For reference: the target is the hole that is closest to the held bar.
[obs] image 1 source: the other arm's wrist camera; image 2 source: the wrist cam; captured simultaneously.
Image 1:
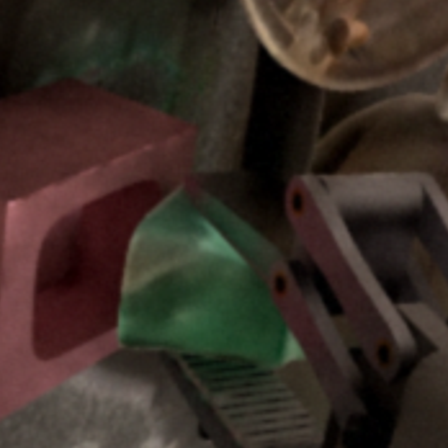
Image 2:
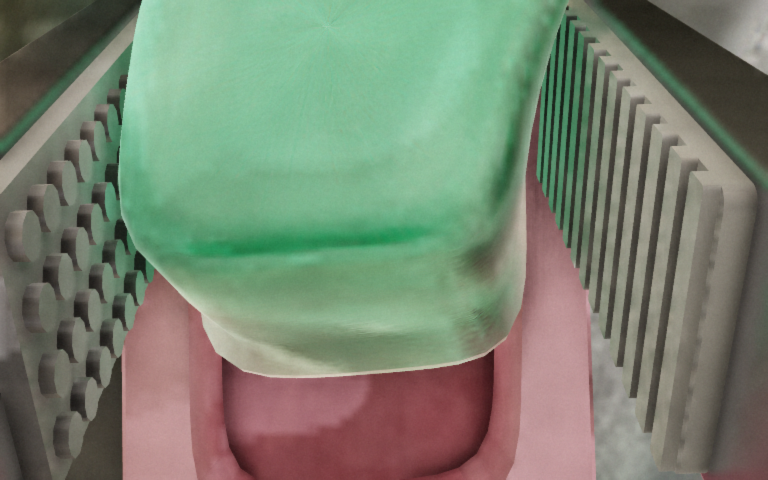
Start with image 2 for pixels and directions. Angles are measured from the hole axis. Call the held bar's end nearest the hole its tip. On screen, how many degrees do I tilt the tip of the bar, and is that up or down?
13°, up
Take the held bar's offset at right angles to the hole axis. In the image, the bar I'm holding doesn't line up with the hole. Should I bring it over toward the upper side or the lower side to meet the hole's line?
lower
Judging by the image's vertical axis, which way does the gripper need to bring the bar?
Down
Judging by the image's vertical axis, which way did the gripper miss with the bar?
Up
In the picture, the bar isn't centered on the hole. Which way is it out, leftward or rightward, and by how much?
Rightward, 0.9 mm
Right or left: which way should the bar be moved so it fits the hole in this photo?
left
